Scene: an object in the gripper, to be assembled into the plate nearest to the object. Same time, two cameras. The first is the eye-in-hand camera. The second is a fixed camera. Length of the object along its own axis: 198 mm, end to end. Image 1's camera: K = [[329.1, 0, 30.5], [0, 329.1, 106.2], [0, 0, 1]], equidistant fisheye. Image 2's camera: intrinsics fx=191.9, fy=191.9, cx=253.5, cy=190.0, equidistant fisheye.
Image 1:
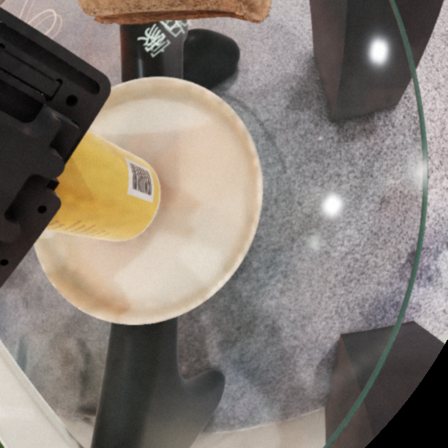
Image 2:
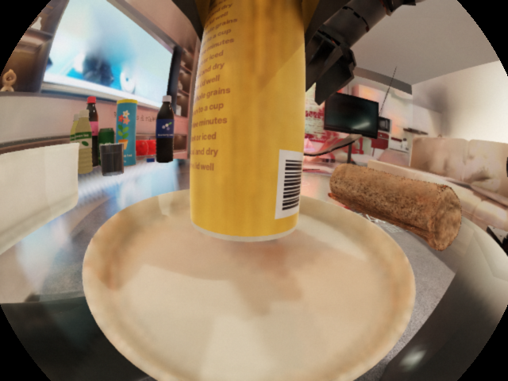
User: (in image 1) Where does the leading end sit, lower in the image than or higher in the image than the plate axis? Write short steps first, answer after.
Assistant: Leading end at (122, 198), plate at (126, 195)
Gap along the axis ≈ 4.5 mm
Pushed straight in, it lands at (125, 199)
Its miss has a component of 3.5 px down in the image
Scale that way ≈ 1.32 px/mm
Offset = 3.5 / 1.32 = 2.7 mm
So: lower
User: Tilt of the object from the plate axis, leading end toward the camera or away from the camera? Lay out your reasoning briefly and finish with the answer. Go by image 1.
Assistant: If it were straight, the object would be seen about 31° from end-on
It's seen about 36° from end-on
Its tail end leans 36 - 31 = 5° away from the camera, so its leading end points toward the camera
So: toward
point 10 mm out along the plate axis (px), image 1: (119, 194)
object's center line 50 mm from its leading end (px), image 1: (79, 184)
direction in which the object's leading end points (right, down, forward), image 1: [0.74, 0.38, 0.55]
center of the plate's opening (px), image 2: (247, 225)
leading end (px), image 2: (244, 219)
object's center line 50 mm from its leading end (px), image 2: (247, 137)
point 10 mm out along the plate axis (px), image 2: (248, 211)
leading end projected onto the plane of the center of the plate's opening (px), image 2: (243, 226)
